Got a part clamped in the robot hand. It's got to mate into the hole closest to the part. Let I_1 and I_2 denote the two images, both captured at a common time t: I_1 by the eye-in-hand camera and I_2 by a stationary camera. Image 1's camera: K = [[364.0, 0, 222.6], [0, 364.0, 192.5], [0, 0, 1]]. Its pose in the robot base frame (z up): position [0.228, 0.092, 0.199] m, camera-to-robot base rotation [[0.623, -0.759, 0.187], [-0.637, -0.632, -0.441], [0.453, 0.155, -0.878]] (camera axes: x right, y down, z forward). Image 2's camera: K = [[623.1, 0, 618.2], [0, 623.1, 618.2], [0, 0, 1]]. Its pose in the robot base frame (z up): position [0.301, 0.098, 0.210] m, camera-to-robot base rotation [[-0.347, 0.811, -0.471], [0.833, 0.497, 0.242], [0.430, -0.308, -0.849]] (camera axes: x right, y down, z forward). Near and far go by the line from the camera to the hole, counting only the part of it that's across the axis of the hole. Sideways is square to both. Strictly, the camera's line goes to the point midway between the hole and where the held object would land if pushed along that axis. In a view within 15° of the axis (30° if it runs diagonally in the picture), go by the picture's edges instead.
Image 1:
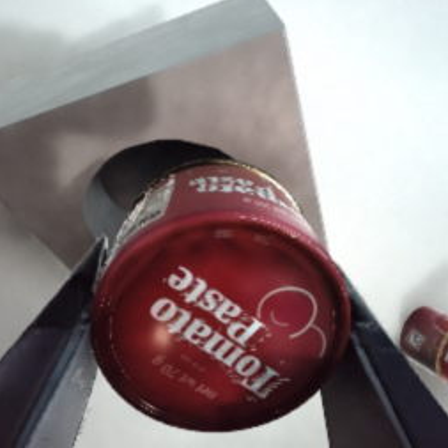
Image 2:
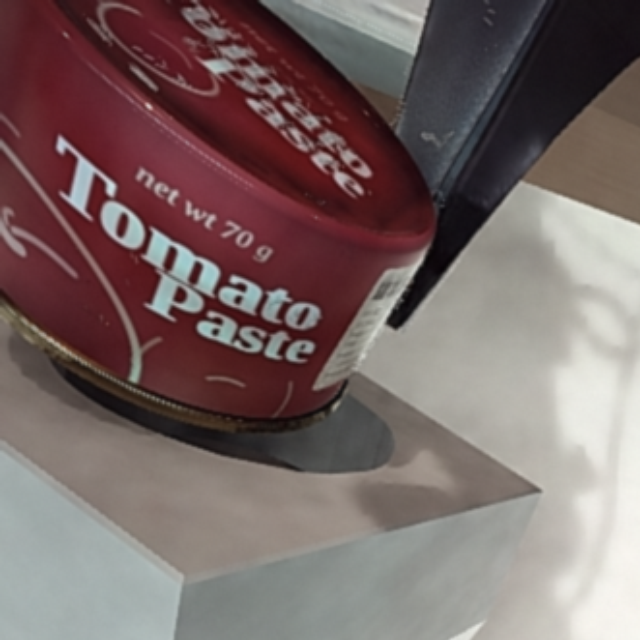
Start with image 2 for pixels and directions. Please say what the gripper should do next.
Swing the part's tail end 10.1 degrees left and 20.5 degrees farther from the camera, pivoting on its leading end. Move the part 11.0 mm right and 3.5 mm farther from the camera. Then slide it straight in.
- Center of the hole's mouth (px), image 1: (176, 215)
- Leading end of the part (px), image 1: (215, 248)
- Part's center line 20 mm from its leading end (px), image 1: (218, 285)
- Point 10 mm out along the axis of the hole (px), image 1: (176, 239)
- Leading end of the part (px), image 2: (181, 303)
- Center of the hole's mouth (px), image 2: (243, 395)
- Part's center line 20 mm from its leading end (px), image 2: (221, 201)
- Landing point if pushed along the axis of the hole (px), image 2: (172, 382)
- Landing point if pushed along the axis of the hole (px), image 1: (212, 215)
